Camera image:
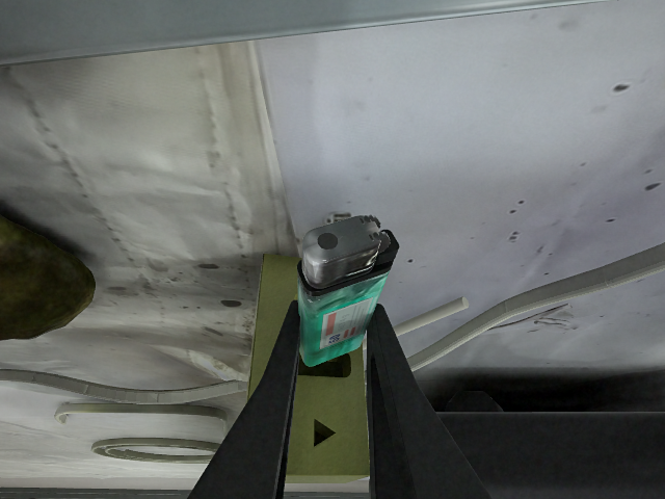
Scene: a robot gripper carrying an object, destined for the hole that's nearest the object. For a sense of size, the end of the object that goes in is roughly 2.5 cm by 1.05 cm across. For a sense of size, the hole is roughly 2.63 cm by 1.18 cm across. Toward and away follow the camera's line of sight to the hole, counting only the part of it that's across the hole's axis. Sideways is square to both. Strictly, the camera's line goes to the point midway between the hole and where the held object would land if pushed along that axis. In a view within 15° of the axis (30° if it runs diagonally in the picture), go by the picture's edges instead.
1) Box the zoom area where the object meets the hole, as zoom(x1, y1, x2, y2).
zoom(250, 190, 480, 420)
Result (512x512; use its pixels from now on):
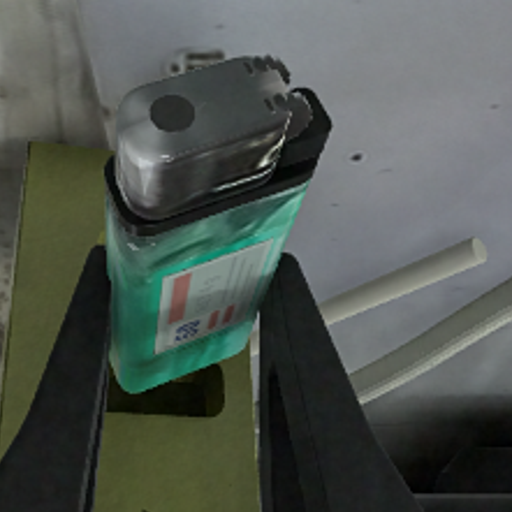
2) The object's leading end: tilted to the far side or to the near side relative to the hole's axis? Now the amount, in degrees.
Far side, 6°
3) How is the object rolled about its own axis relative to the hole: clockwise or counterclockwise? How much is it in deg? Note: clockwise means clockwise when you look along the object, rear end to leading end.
Counterclockwise, 22°
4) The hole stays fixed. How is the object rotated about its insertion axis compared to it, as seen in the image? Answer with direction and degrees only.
counterclockwise 22 degrees
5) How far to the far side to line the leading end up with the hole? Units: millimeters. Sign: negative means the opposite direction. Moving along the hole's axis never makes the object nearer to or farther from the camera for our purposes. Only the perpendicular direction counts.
-2
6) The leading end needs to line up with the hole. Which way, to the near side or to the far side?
Near side
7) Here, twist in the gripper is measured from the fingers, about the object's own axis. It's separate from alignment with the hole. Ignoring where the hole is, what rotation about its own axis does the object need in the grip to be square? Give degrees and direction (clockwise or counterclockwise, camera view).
24° clockwise
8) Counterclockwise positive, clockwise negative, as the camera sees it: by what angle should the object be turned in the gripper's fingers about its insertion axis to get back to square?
-24°
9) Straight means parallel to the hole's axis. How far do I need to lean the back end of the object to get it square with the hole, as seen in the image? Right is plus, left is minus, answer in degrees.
7°
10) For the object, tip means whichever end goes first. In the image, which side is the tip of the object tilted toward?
Right
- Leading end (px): [178, 347]
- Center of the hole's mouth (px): [158, 384]
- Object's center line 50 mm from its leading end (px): [201, 223]
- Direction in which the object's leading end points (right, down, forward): [-0.07, 0.54, 0.84]
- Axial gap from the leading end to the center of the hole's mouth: 15 mm
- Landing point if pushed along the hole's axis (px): [161, 375]
